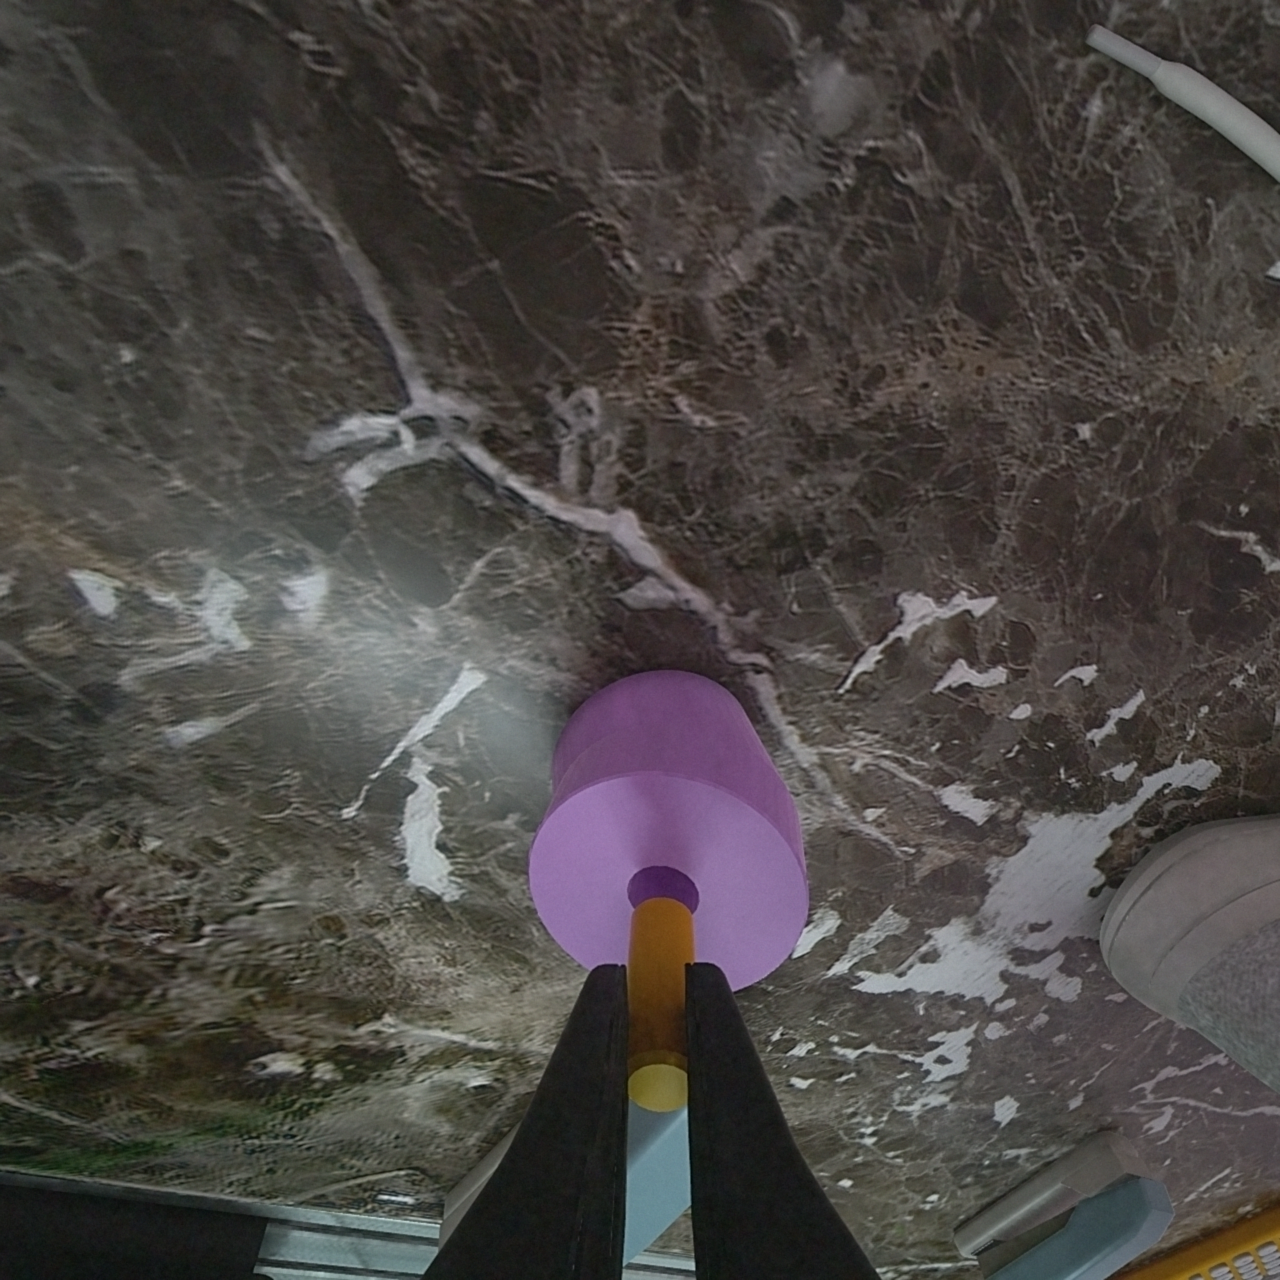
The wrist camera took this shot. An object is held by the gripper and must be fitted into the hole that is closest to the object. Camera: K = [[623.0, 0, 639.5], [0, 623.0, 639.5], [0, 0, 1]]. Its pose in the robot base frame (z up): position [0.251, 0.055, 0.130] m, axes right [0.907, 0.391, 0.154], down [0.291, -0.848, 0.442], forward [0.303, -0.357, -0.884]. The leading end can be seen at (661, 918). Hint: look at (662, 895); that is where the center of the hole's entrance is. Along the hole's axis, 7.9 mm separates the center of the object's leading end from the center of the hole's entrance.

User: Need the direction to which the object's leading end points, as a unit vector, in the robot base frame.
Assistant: [0.22, -0.04, -0.97]

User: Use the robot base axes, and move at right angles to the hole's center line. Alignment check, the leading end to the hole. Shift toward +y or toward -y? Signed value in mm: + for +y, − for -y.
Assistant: -2

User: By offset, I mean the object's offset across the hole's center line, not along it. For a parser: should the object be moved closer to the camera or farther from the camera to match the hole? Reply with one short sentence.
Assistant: It should be moved farther from the camera.

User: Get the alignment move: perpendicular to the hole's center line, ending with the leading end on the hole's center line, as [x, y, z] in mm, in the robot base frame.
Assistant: [0.0, -2.0, -0.1]

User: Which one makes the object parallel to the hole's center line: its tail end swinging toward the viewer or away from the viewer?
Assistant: away

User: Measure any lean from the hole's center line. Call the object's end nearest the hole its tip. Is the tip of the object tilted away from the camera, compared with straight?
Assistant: Yes

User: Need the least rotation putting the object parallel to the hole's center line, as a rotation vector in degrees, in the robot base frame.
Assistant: [4, -6, 1]

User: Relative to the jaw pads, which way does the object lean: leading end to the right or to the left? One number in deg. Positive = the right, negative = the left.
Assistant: 1

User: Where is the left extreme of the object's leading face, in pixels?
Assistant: (630, 914)

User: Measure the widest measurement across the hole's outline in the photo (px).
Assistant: 74 px

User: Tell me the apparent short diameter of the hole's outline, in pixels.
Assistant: 57 px

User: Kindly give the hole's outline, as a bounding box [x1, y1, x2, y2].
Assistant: [627, 865, 699, 923]

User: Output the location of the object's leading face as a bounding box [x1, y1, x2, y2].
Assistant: [630, 892, 693, 942]

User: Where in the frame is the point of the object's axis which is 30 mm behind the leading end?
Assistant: (660, 1074)

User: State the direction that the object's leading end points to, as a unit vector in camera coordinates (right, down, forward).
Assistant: [0.04, -0.33, 0.94]

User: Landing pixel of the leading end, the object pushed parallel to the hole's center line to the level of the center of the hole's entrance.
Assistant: (666, 888)

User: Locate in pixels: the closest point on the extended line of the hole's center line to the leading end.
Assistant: (657, 925)
